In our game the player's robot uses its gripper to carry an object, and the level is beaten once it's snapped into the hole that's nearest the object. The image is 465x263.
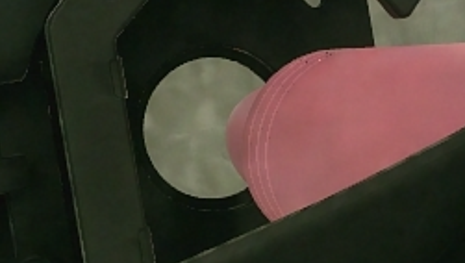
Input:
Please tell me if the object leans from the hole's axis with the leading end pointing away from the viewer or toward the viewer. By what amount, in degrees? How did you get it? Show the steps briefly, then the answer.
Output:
If it were straight, the object would be seen about 17° from end-on
It's seen about 19° from end-on
Its back end leans 19 - 17 = 2° away from the viewer, so its leading end points toward the viewer
Answer: toward, 2°
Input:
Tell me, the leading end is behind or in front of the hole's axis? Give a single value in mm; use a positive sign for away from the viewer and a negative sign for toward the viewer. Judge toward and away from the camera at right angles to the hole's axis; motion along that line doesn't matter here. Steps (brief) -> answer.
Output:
Leading end at (264, 135), hole at (215, 127)
Gap along the axis ≈ 8.6 mm
Pushed straight in, it lands at (251, 134)
Its miss has a component of 36.4 px away from the viewer
Scale that way ≈ 4.98 px/mm
Offset = 36.4 / 4.98 = 7.3 mm
Answer: 7.3
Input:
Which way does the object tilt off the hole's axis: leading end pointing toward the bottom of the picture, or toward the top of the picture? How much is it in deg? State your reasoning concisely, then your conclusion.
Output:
Leading end at (264, 135)
50 mm back along its center line: (368, 153)
If it were straight, that would be at (362, 148)
The difference has a component of 5.1 px toward the bottom of the picture
At about 6.61 px/mm, that's 5.1 / 6.61 = 0.8 mm
Its back end leans asin(0.8 / 50) = 1° that way, so its leading end points toward the top of the picture
Answer: up, 1°
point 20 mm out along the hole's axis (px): (245, 131)
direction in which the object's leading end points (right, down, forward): [-0.32, 0.00, 0.95]
